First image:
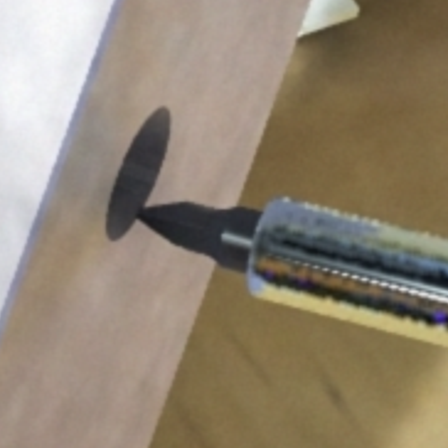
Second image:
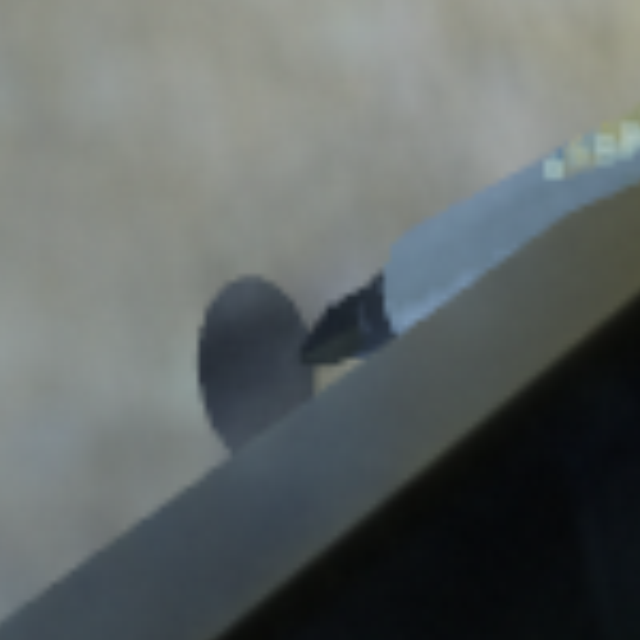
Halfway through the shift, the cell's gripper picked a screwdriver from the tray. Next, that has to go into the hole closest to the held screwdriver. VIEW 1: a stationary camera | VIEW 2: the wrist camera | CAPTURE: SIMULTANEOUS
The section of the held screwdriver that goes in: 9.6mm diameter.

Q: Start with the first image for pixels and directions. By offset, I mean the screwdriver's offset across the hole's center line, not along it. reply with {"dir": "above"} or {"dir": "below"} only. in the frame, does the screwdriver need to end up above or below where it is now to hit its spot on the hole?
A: {"dir": "above"}
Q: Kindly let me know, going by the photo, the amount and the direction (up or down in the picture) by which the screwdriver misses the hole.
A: Down, 3.5 mm
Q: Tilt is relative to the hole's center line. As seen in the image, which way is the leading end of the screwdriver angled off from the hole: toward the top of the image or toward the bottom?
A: bottom
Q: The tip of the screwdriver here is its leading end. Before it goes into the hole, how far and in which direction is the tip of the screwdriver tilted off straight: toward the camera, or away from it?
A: 3° away from the camera
